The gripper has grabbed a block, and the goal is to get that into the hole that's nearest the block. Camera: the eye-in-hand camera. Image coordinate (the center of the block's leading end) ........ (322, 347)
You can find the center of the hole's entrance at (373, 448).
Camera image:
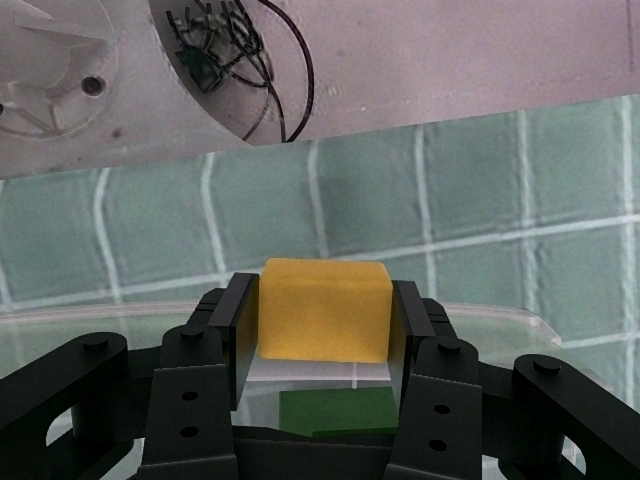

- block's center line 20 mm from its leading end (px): (325, 281)
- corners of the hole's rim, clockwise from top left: (311, 431), (423, 425), (444, 468), (315, 475)
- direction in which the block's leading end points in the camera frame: [-0.04, 0.98, 0.20]
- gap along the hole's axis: 32.6 mm
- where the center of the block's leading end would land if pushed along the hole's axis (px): (323, 447)

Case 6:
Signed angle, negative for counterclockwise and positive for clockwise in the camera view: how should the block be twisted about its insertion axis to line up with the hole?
-4°

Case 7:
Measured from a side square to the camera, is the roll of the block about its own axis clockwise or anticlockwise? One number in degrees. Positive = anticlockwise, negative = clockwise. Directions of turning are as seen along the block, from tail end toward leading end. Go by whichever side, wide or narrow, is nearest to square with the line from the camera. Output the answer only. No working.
1

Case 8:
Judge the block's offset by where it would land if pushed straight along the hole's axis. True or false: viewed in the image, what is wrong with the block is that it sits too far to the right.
False

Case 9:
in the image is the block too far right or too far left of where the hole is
too far left

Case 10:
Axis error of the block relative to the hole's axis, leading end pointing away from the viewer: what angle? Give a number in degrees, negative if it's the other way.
1

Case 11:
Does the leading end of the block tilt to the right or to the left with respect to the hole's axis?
left
